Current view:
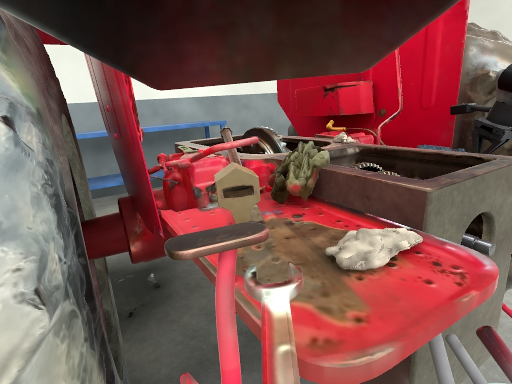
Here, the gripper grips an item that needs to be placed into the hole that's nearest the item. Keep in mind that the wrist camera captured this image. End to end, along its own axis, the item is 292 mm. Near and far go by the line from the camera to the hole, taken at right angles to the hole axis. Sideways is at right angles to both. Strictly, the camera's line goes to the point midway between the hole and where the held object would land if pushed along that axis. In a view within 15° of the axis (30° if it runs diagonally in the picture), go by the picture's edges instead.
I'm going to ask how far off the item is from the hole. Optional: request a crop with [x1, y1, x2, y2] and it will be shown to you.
[170, 94, 460, 384]
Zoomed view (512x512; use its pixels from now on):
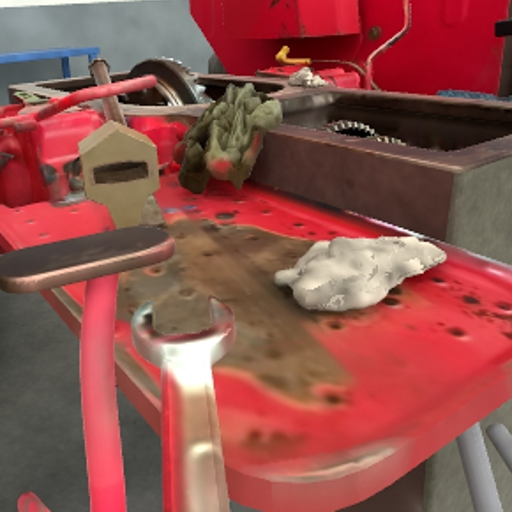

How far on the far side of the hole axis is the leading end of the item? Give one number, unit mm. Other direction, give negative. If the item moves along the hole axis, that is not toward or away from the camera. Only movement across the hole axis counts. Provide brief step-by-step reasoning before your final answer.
Leading end at (181, 304), hole at (121, 172)
Gap along the axis ≈ 203.0 mm
Pushed straight in, it lands at (117, 167)
Its miss has a component of 6.2 px closer to the camera
Scale that way ≈ 1.31 px/mm
Offset = 6.2 / 1.31 = 4.7 mm
=> -4.7

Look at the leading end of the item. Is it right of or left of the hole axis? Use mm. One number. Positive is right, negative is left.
-1.0

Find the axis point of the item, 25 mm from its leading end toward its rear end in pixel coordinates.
(184, 347)

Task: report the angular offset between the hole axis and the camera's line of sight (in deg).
16

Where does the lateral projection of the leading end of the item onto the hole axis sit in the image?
(188, 313)
